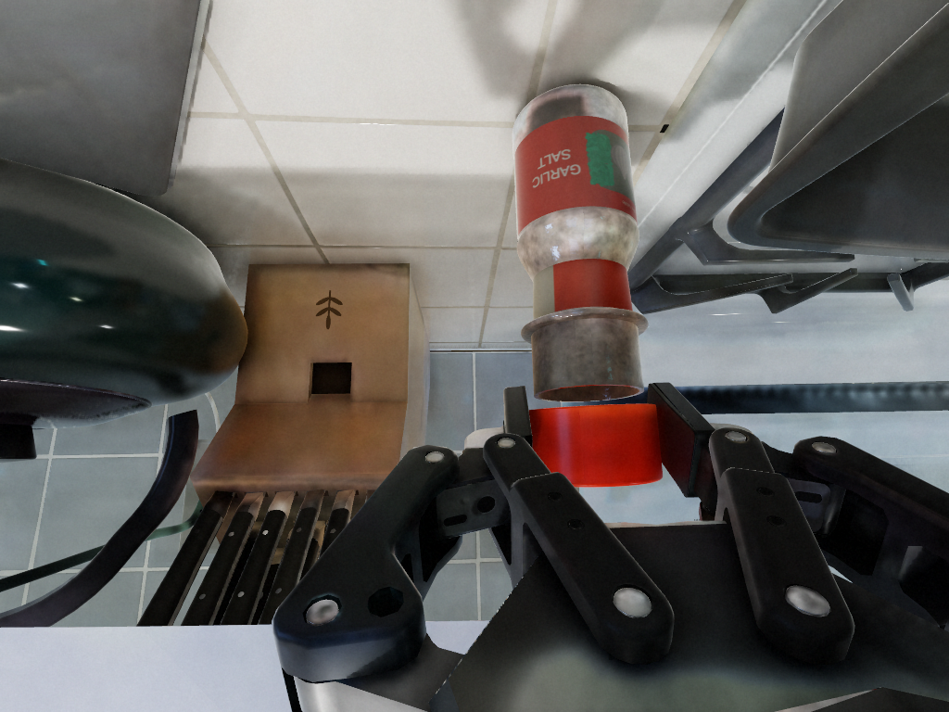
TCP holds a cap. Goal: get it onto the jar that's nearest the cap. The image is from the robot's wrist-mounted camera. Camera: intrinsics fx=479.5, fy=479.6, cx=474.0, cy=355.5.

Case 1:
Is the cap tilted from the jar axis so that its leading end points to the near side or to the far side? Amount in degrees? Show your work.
If it were straight, the cap would be seen about 83° from end-on
It's seen about 88° from end-on
Its tail end leans 88 - 83 = 5° to the far side, so its leading end points to the near side
=> near side, 5 degrees
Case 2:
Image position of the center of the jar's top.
(587, 394)
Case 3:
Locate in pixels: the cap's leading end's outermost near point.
(588, 405)
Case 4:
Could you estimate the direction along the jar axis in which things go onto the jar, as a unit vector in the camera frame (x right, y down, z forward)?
[-0.02, -0.97, 0.24]
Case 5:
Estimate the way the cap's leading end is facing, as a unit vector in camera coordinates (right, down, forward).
[-0.04, -0.99, 0.15]
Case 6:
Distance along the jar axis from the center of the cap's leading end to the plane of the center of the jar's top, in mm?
5.5 mm
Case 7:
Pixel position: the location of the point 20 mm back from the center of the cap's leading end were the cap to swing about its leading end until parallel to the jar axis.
(593, 468)
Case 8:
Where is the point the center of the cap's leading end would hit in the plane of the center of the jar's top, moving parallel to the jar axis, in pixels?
(587, 391)
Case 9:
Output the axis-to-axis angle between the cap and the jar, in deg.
5 degrees
